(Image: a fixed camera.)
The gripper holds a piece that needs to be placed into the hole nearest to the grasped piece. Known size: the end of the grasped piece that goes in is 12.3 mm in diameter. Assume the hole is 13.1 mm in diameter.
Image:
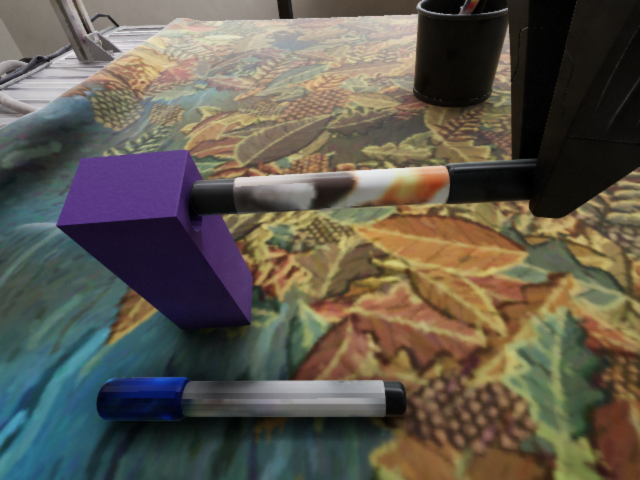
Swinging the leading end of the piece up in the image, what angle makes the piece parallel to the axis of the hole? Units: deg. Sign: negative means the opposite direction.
-1

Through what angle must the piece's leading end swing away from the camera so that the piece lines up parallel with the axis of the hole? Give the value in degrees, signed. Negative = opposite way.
0

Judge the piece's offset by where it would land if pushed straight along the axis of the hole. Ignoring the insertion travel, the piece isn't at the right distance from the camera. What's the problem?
It's too close to the camera.

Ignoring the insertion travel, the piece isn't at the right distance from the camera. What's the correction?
Move it farther from the camera.

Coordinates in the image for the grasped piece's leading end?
[194, 198]

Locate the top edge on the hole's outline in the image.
[193, 193]

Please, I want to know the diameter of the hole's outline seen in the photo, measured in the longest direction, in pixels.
38 px

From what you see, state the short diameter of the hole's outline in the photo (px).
13 px

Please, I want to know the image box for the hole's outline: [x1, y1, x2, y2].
[188, 193, 202, 231]

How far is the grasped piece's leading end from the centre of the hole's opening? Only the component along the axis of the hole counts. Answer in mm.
1.3 mm

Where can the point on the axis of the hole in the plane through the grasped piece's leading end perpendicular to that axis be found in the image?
[199, 212]

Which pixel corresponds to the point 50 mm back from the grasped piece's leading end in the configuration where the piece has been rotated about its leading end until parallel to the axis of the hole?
[341, 186]

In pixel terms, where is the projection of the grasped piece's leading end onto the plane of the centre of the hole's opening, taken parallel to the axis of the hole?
[190, 198]
